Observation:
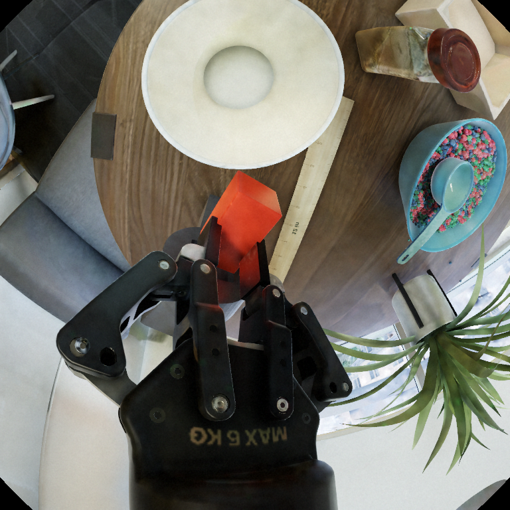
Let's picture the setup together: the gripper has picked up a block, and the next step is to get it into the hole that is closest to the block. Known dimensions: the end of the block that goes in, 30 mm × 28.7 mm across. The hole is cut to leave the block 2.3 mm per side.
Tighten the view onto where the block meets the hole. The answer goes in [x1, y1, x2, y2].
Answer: [160, 160, 320, 320]
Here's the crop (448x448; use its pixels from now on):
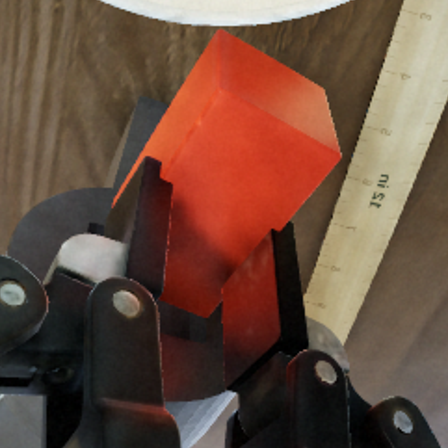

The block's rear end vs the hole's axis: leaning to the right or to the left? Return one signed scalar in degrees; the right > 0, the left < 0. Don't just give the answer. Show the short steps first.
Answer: Leading end at (157,258)
50 mm back along its center line: (268,114)
If it were straight, that would be at (241,100)
The difference has a component of 30.5 px to the right
At about 4.66 px/mm, that's 30.5 / 4.66 = 6.5 mm
Its rear end leans asin(6.5 / 50) = 7° that way, so its leading end points to the left
Answer: 7

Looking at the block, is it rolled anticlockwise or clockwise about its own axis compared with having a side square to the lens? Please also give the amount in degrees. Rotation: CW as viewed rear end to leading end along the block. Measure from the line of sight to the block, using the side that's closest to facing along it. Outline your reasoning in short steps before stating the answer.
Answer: Across its leading end, its midline runs from (105,236) to (207,279)
Square to the camera, that would run from (112,223) to (203,292)
So it's rolled about 21° anticlockwise
Answer: 21° anticlockwise

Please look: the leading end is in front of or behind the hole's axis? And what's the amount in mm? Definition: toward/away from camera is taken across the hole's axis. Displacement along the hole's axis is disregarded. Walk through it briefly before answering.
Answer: Leading end at (157,258), hole at (144,280)
Gap along the axis ≈ 8.7 mm
Pushed straight in, it lands at (146,280)
Its miss has a component of 0.5 px away from the viewer
Scale that way ≈ 2.56 px/mm
Offset = 0.5 / 2.56 = 0.2 mm
Answer: 0.2 mm behind

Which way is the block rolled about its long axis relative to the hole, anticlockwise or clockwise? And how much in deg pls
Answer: 2° clockwise
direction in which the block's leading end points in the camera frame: [-0.56, 0.61, 0.56]
